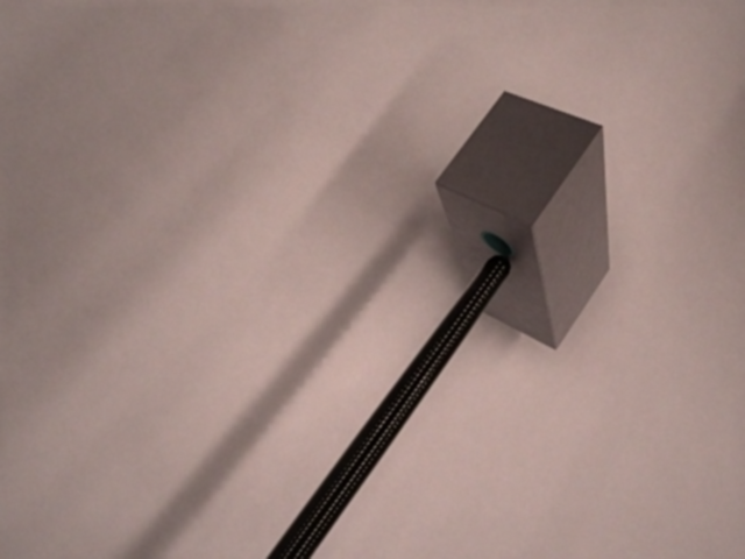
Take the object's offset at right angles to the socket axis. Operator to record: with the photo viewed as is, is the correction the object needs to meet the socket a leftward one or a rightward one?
Leftward

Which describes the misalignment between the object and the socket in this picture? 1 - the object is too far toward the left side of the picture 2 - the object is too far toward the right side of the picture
2

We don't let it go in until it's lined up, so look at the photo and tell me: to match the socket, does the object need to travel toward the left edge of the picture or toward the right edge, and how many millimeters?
Toward the left edge, 3.0 mm

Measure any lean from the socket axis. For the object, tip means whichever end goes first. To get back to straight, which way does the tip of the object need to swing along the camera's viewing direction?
Toward the camera

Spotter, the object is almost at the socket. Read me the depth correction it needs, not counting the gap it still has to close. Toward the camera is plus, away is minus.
+4.2 mm

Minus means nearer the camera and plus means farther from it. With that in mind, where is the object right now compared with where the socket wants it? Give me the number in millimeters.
+4.2 mm
